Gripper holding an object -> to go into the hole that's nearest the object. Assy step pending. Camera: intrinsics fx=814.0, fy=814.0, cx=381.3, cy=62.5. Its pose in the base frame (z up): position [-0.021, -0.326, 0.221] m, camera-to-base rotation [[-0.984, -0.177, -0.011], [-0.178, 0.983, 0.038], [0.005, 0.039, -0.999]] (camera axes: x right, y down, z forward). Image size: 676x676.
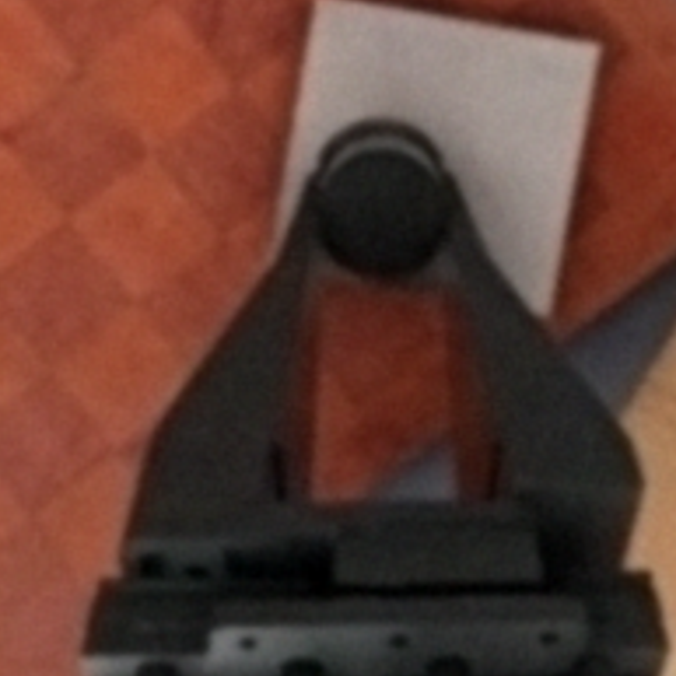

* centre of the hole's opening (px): (379, 185)
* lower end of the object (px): (381, 194)
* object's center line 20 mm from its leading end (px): (381, 212)
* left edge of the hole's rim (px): (312, 185)
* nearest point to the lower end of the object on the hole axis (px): (379, 187)
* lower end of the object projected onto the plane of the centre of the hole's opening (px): (381, 193)
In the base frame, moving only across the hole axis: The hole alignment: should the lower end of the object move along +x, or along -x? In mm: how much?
+x, 0.7 mm
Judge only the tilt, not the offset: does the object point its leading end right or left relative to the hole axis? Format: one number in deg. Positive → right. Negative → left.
0
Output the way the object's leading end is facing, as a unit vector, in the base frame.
[0.00, 0.00, -1.00]
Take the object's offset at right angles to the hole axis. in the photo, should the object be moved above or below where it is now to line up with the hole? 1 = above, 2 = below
1
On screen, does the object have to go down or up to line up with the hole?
Up
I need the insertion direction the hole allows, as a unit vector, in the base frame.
[0.00, 0.00, -1.00]
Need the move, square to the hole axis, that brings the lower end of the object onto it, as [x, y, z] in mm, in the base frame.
[0.7, -1.8, 0.0]
